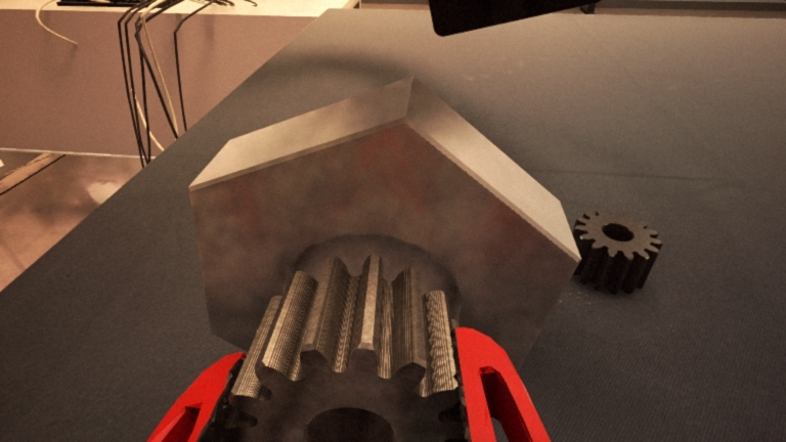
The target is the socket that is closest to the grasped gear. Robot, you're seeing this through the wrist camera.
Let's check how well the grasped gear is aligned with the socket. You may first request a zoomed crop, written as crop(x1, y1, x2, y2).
crop(200, 22, 620, 442)
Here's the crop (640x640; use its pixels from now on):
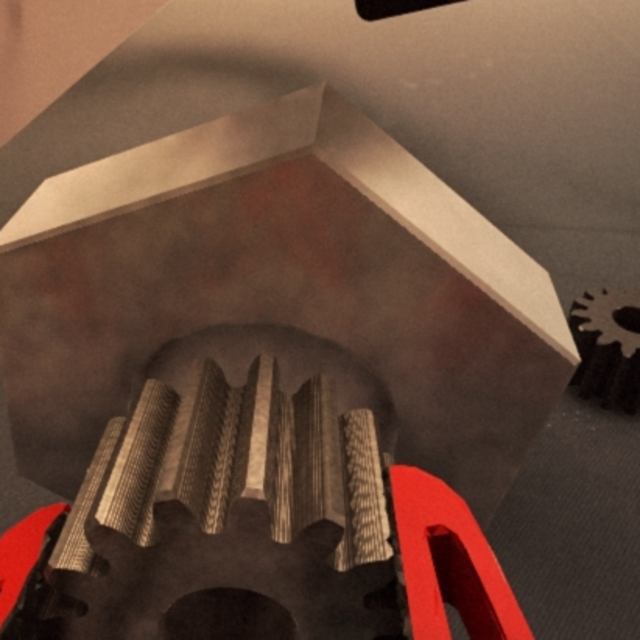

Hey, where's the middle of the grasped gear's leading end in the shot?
(247, 476)

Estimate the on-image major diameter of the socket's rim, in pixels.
272 px

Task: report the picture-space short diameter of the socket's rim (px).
187 px

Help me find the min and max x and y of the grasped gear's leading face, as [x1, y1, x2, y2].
[101, 352, 392, 578]

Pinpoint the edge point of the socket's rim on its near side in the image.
(281, 323)

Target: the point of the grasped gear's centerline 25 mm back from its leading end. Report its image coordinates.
(229, 632)

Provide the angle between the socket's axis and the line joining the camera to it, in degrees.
48.0°

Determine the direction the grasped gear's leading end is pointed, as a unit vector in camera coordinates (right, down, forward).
[0.02, -0.46, 0.89]

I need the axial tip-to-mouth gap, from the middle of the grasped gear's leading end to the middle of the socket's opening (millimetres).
12.7 mm

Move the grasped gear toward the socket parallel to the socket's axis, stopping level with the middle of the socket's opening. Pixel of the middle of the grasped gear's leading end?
(259, 411)

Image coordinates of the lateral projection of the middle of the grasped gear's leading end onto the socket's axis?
(250, 492)

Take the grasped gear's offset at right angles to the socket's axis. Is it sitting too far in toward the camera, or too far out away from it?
Too far in toward the camera

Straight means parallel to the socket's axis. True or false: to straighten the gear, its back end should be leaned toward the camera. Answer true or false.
false
